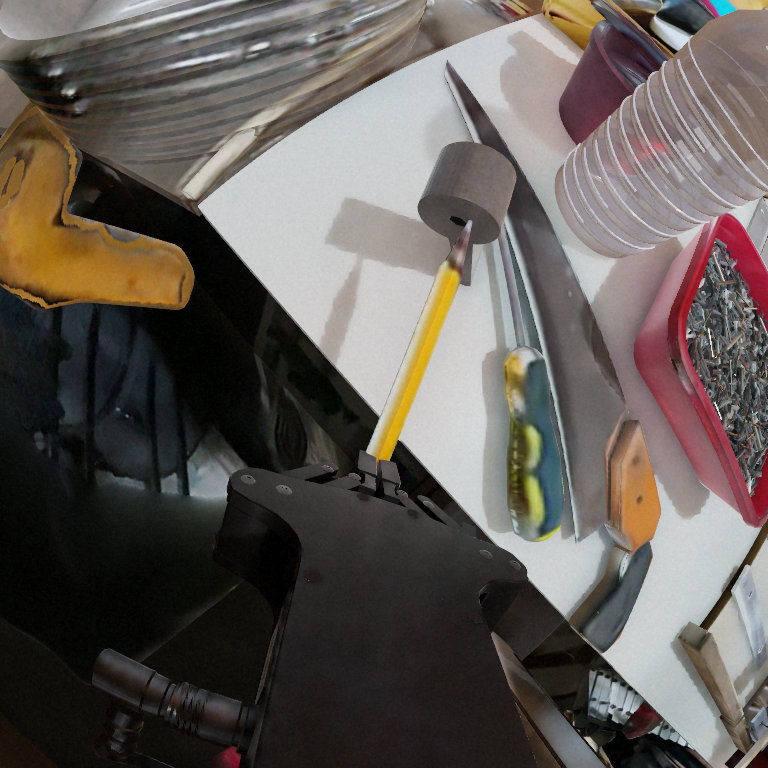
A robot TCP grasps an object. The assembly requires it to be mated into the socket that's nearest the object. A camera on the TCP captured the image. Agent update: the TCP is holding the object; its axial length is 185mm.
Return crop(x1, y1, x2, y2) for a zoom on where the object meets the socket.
crop(410, 180, 510, 280)
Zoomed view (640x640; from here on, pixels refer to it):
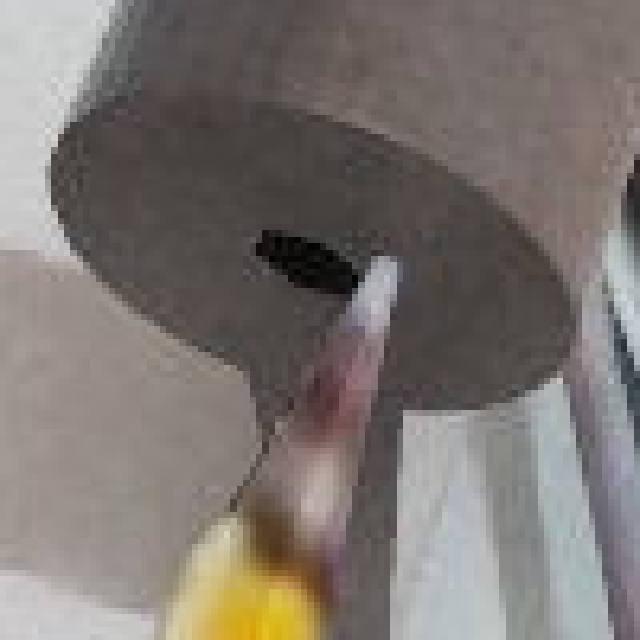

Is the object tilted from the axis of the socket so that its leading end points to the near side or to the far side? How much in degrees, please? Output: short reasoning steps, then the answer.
If it were straight, the object would be seen about 59° from end-on
It's seen about 65° from end-on
Its rear end leans 65 - 59 = 6° to the far side, so its leading end points to the near side
So: 6° to the near side

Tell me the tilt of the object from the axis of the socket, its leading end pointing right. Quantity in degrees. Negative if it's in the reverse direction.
+2

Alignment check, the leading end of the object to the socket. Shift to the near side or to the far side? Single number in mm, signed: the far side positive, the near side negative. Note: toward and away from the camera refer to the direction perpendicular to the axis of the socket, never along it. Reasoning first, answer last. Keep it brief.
Leading end at [387, 261], socket at [309, 265]
Gap along the axis ≈ 0.8 mm
Pushed straight in, it lands at [390, 252]
Its miss has a component of 39.6 px to the near side
Scale that way ≈ 7.13 px/mm
Offset = 39.6 / 7.13 = 5.6 mm
So: +5.6

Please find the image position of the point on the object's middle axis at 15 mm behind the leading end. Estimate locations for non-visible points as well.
[315, 448]

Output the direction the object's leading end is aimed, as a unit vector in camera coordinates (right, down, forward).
[0.37, -0.93, -0.03]

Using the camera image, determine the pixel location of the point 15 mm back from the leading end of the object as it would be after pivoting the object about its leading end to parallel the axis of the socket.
[325, 441]

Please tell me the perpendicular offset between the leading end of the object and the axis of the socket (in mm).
7.5
